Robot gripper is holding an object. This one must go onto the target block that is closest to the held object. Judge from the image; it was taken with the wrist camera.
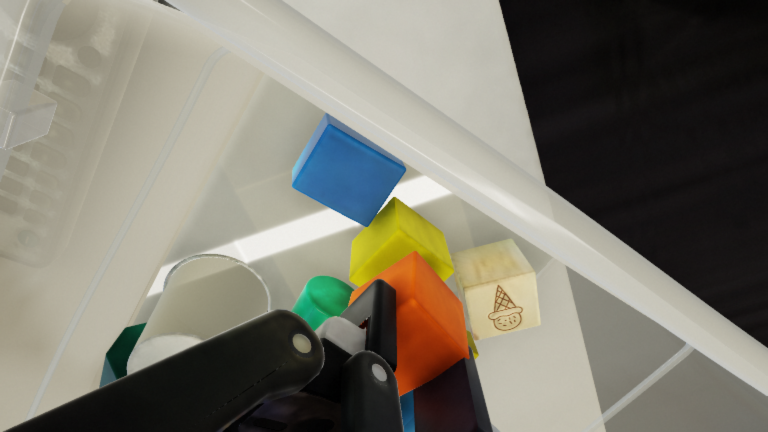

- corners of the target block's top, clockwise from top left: (398, 229), (456, 272), (406, 319), (348, 281)
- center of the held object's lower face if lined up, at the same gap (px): (406, 297)
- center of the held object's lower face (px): (407, 297)
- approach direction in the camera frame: [-0.06, -0.44, 0.90]

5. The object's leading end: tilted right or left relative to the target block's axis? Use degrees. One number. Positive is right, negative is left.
8

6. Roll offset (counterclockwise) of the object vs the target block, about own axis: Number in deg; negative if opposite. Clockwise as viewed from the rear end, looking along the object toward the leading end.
-10
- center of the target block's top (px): (402, 276)
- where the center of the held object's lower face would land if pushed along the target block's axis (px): (403, 276)

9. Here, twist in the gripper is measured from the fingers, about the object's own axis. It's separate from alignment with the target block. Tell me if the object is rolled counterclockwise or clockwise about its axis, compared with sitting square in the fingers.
clockwise
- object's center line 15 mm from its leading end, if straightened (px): (412, 324)
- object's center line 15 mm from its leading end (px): (406, 325)

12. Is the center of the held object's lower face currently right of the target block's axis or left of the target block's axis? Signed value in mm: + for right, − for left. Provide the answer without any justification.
0.3

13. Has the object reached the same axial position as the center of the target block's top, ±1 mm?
no
